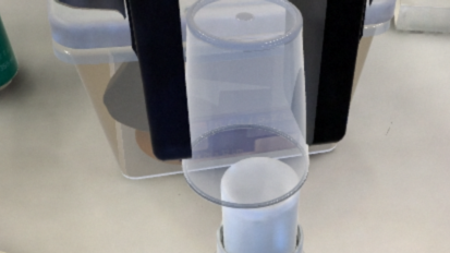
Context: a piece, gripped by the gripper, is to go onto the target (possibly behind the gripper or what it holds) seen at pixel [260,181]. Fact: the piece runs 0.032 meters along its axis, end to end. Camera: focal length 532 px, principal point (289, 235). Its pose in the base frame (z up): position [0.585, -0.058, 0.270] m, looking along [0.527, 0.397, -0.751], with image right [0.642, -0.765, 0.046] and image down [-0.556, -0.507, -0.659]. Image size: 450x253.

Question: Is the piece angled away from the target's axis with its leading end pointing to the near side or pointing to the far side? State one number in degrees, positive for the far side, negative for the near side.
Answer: 0
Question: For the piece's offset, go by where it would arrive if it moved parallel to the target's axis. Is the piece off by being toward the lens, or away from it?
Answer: Toward the lens, 3 mm.
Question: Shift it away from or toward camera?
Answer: Away
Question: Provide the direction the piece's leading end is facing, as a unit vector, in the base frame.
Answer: [-0.01, 0.00, -1.00]
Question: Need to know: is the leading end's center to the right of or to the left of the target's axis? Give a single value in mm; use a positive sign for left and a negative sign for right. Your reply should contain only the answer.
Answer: 3
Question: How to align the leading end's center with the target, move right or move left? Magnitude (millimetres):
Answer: 3 mm right
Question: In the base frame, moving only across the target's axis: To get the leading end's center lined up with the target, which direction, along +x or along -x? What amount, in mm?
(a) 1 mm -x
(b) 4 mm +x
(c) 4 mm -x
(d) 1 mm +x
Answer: b
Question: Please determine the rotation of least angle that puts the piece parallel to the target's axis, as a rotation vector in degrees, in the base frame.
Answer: [0, -1, 0]
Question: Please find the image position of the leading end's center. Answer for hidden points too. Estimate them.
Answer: (246, 165)
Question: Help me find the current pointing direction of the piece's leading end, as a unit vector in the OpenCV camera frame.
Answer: [-0.06, 0.66, 0.75]
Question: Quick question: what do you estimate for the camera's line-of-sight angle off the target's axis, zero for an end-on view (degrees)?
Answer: 47
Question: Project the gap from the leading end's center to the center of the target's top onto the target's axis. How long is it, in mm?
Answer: 8 mm
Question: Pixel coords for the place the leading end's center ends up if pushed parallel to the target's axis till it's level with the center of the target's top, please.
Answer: (246, 191)
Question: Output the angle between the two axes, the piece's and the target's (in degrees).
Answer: 1
